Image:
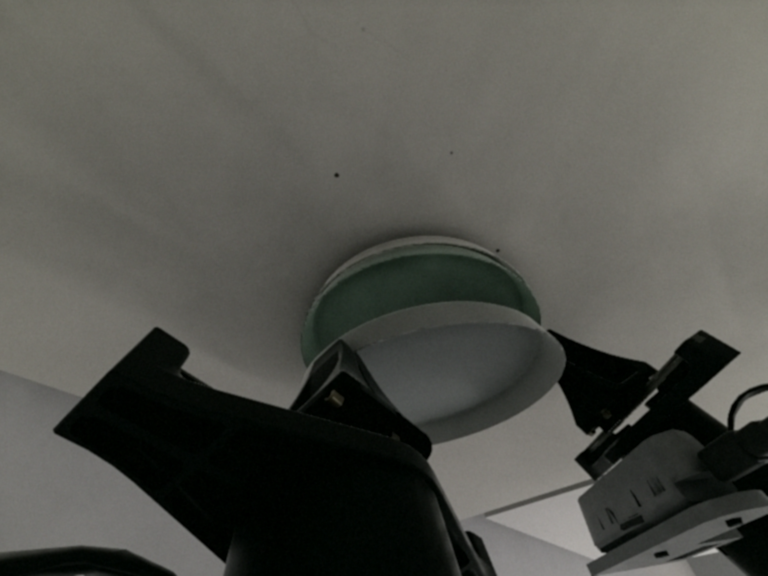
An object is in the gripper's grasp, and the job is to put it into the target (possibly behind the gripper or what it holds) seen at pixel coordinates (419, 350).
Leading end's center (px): (423, 375)
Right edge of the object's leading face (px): (535, 349)
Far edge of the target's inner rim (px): (430, 409)
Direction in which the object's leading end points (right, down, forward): [-0.15, -0.72, 0.68]
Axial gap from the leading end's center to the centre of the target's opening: 22.0 mm
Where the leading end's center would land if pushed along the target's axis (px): (418, 351)
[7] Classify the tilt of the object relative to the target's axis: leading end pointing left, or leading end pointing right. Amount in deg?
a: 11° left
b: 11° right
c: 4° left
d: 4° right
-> c
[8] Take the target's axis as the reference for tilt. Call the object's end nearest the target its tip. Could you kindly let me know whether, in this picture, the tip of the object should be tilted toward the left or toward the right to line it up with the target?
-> The tip should be tilted toward the right.
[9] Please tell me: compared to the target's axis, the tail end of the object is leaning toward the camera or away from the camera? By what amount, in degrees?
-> 8° away
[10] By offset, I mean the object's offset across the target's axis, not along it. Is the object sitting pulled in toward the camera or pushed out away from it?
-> Pushed out away from the camera, 2.0 mm.
